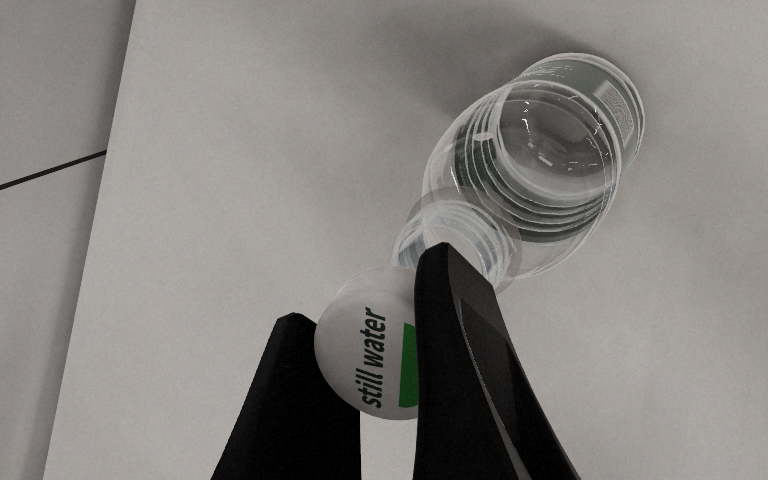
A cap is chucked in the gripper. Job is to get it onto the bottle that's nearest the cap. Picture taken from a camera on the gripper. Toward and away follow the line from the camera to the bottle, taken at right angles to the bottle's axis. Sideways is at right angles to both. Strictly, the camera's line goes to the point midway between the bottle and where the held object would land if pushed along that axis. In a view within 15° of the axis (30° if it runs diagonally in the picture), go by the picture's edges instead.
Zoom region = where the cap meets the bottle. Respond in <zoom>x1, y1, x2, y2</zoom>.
<zoom>250, 160, 570, 480</zoom>
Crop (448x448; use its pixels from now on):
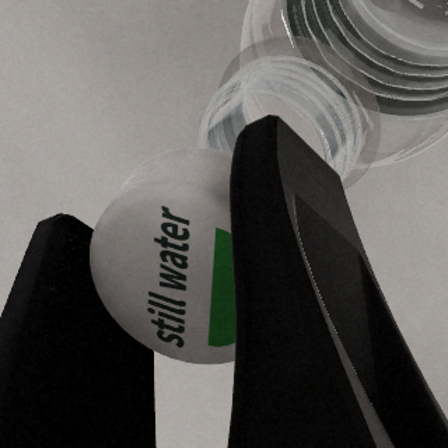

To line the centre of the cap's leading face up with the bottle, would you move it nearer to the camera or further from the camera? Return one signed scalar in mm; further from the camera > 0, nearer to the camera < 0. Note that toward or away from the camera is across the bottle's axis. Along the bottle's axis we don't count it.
-4.0

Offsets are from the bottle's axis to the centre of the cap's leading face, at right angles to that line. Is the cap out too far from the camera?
Yes

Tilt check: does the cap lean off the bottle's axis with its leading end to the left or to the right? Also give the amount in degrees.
6.1° left
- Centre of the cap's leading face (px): (209, 238)
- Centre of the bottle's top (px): (262, 155)
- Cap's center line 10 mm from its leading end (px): (188, 272)
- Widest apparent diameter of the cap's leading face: 203 px
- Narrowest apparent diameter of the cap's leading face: 164 px
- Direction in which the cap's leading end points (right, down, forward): [0.32, -0.40, 0.86]

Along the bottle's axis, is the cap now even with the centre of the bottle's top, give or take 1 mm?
No
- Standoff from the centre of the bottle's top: 22.3 mm
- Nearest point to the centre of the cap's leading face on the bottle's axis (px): (211, 212)
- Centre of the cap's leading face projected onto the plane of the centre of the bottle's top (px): (259, 179)
